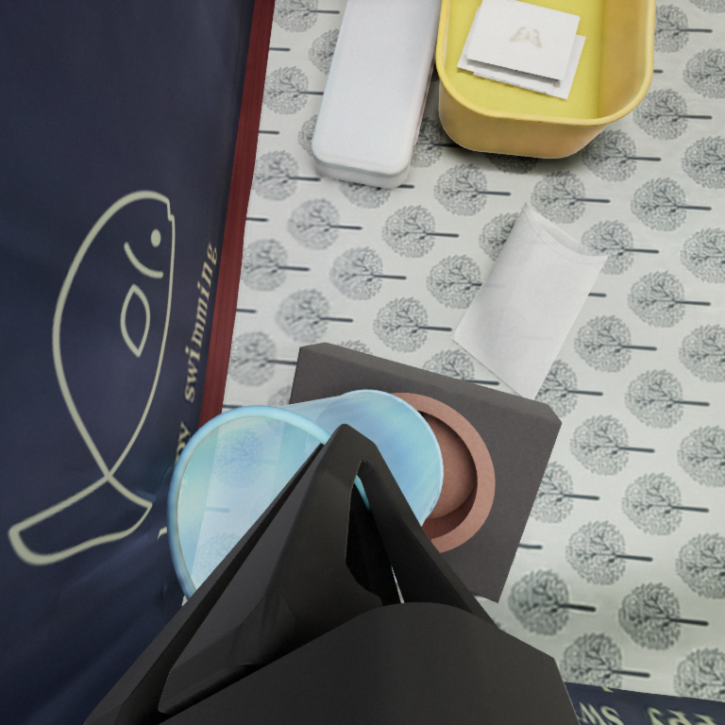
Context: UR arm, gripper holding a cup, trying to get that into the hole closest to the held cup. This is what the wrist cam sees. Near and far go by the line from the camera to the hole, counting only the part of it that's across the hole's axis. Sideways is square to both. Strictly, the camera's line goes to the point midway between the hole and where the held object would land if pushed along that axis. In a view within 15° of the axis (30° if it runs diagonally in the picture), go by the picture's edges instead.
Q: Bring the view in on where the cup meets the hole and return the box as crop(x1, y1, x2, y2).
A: crop(240, 270, 580, 610)
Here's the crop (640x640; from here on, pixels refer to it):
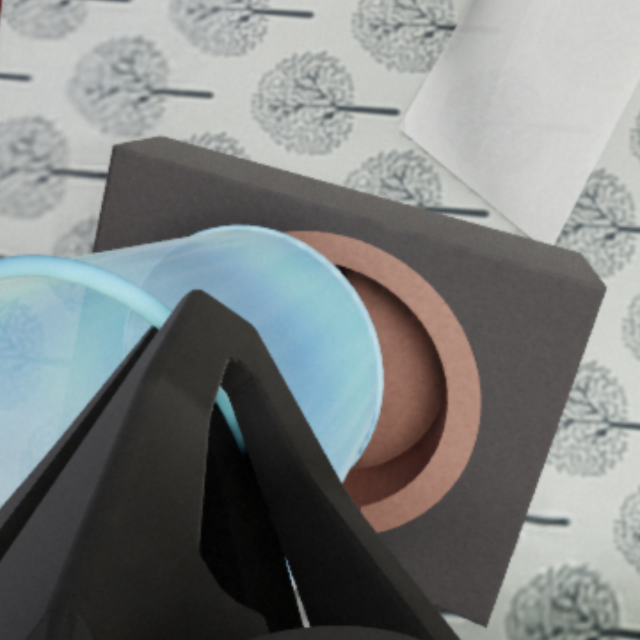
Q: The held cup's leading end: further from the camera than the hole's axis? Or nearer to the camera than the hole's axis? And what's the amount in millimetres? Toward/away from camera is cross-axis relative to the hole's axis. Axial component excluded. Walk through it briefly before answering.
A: Leading end at (245, 362), hole at (311, 387)
Gap along the axis ≈ 24.1 mm
Pushed straight in, it lands at (265, 335)
Its miss has a component of 18.7 px nearer to the camera
Scale that way ≈ 2.71 px/mm
Offset = 18.7 / 2.71 = 6.9 mm
=> nearer, 6.9 mm
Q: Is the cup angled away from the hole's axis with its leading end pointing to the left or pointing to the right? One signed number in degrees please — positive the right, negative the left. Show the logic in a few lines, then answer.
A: Leading end at (245, 362)
10 mm back along its center line: (232, 371)
If it were straight, that would be at (235, 375)
The difference has a component of 4.6 px to the left
At about 3.44 px/mm, that's 4.6 / 3.44 = 1.3 mm
Its tail end leans asin(1.3 / 10) = 7° that way, so its leading end points to the right
=> +7
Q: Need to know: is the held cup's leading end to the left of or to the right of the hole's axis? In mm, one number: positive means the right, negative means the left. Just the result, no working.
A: -22.1
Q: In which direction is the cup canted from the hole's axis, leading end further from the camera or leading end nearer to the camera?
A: further
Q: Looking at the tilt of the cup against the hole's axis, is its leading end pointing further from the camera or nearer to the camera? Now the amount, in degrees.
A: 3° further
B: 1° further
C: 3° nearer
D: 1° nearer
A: A
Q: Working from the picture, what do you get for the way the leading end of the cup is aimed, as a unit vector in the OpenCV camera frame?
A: [0.39, -0.02, 0.92]
